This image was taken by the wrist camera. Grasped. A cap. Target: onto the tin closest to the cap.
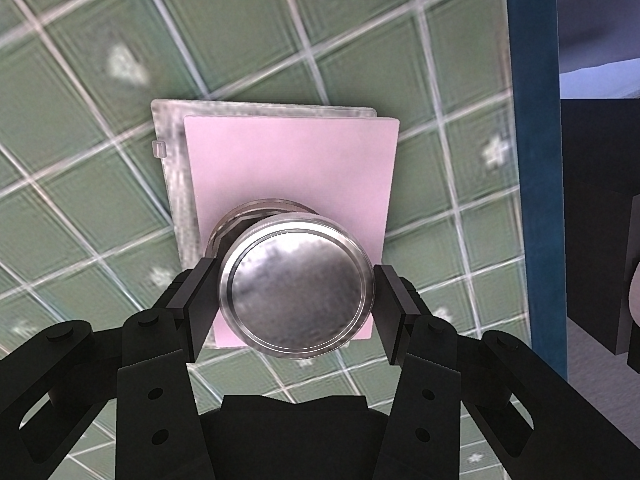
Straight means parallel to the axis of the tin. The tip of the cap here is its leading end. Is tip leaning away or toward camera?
away
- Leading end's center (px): [297, 285]
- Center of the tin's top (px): [274, 271]
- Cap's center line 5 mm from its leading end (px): [297, 290]
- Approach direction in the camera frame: [-0.05, -0.44, 0.90]
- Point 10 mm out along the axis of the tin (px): [272, 284]
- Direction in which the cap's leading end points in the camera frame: [-0.06, -0.30, 0.95]
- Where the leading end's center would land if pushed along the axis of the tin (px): [298, 275]
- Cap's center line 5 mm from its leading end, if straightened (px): [297, 292]
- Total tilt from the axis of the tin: 9 deg
